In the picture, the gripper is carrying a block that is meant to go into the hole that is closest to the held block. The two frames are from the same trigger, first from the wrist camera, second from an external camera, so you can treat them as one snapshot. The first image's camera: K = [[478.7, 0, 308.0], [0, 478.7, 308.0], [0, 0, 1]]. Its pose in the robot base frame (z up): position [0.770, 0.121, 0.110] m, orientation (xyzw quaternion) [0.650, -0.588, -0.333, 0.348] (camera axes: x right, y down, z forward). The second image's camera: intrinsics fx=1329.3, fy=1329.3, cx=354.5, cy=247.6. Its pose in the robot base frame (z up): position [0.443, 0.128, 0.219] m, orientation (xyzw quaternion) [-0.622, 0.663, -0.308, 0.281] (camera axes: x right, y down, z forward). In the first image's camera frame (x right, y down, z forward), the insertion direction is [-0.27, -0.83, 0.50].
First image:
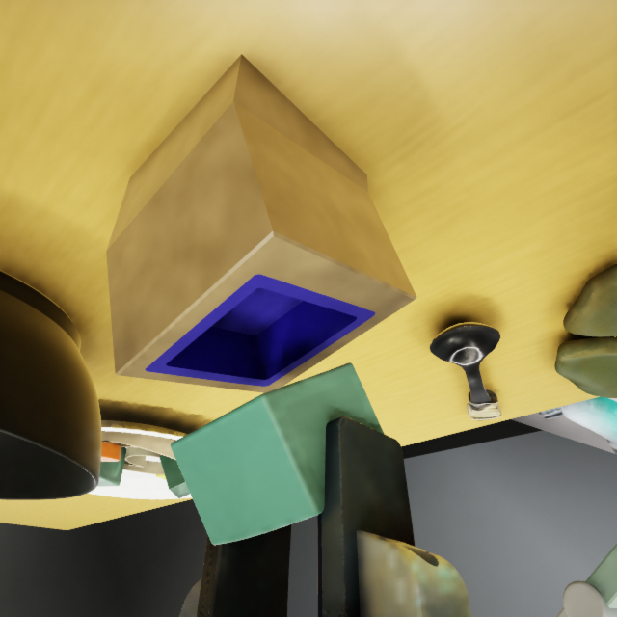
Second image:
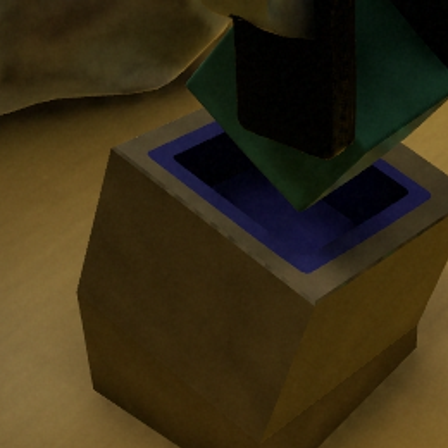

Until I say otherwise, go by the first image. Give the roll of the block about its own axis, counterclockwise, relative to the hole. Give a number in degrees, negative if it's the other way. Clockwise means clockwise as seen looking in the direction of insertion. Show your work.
Across its leading end, its midline runs from (218, 421) to (312, 372)
Matched to the hole, that would run from (215, 422) to (314, 371)
So it's rolled about 3° counterclockwise
Answer: +3

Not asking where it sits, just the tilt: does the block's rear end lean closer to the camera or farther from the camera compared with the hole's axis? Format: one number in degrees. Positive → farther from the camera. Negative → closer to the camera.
+19

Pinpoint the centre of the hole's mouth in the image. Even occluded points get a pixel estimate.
(264, 341)

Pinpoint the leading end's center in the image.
(261, 399)

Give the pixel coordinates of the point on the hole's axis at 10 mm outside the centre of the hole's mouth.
(273, 375)

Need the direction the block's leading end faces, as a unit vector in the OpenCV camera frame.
[-0.43, -0.89, 0.17]

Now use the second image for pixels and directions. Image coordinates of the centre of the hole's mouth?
(294, 175)

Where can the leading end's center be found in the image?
(295, 116)

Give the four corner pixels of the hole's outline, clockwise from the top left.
(170, 157), (286, 102), (411, 192), (304, 259)

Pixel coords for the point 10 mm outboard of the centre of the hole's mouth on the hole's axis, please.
(308, 137)

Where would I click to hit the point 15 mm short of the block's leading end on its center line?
(332, 74)

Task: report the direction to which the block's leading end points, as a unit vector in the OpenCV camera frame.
[-0.50, 0.45, 0.74]

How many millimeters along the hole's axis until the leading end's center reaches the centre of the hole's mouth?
14.9 mm

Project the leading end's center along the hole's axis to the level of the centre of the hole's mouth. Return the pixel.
(275, 174)

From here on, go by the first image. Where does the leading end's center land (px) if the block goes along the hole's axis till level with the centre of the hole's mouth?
(248, 346)
